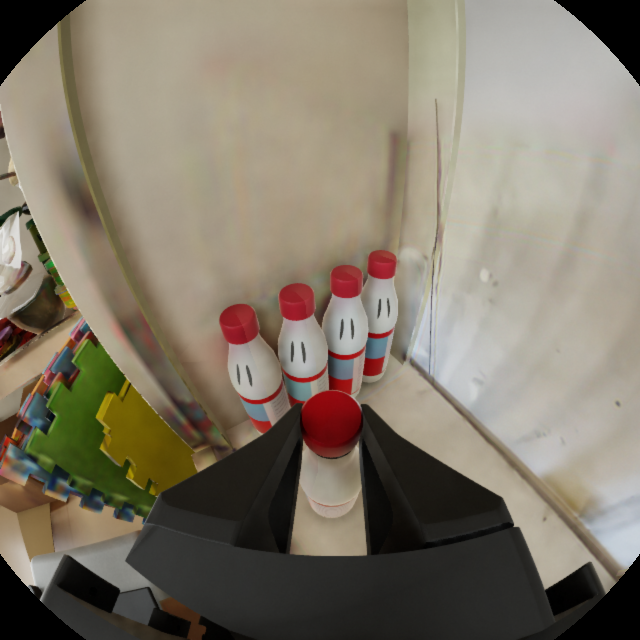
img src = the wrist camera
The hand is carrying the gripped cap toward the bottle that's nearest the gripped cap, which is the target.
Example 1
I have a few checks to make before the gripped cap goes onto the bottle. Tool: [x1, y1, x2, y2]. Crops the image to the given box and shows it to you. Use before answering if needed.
[250, 350, 360, 460]
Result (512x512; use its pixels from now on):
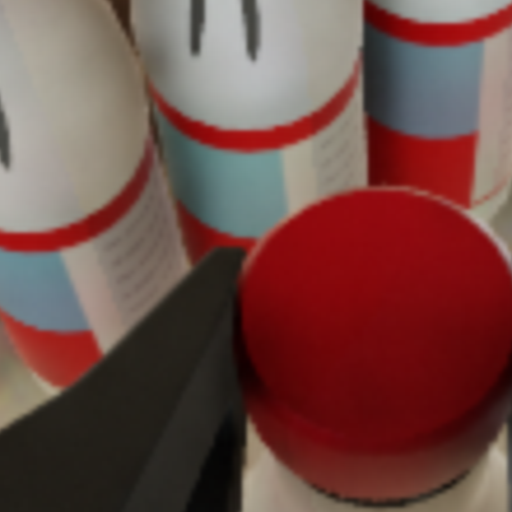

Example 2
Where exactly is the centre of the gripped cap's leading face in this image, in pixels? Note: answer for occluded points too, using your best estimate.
(378, 368)

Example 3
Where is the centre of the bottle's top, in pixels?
(382, 400)

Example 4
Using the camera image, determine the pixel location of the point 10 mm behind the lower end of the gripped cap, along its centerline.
(379, 328)

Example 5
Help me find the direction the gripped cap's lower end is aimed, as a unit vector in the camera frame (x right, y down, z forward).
[0.03, 0.68, 0.73]

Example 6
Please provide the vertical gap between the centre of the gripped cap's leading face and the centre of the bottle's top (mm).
2.7 mm

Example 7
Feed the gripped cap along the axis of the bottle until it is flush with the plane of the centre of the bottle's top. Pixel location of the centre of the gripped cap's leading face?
(378, 380)

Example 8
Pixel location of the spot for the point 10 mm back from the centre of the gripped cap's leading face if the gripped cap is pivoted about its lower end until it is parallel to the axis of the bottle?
(378, 319)

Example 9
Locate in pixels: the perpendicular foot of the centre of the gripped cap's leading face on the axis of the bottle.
(382, 389)

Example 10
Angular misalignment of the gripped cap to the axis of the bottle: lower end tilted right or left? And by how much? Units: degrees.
left, 1°

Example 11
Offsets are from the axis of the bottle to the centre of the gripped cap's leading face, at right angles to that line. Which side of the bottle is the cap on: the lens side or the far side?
the far side

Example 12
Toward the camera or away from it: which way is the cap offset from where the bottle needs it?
Away

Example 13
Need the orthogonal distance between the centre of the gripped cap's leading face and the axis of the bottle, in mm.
2.1 mm
